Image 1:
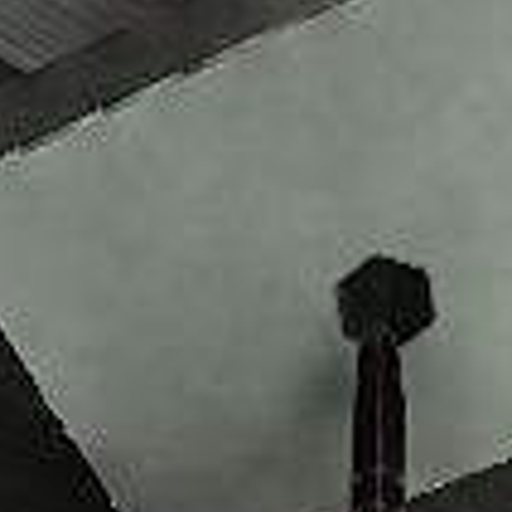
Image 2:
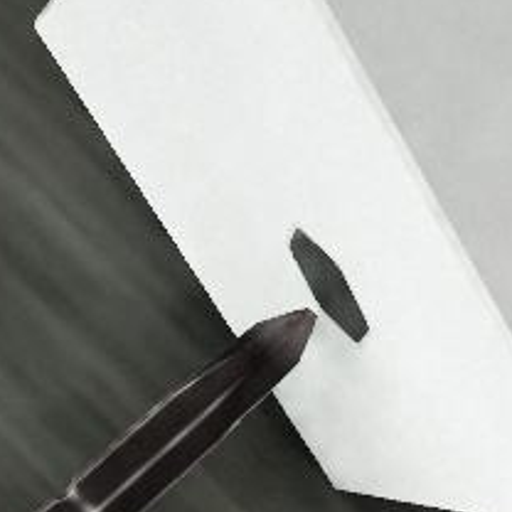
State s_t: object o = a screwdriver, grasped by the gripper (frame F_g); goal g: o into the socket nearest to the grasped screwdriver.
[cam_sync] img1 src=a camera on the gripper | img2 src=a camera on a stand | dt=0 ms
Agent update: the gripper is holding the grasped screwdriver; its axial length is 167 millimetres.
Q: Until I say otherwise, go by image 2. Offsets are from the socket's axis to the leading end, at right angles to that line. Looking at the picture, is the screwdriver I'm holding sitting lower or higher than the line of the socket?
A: lower

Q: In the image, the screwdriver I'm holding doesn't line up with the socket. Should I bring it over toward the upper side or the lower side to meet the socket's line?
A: upper

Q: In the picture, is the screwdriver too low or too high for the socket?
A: It's too low in the picture.

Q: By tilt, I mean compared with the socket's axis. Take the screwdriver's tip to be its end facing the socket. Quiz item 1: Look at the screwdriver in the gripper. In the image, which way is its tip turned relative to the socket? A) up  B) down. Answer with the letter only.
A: A

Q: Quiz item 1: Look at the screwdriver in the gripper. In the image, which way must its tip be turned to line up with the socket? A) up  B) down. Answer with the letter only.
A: B

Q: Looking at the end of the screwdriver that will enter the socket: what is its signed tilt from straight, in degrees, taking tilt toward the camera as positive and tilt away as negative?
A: 8°

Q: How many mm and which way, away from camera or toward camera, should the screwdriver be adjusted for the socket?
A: 1 mm toward the camera.

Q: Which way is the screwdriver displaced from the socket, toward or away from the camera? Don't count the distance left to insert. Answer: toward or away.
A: away

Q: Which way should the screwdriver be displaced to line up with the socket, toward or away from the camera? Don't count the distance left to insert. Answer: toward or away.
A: toward
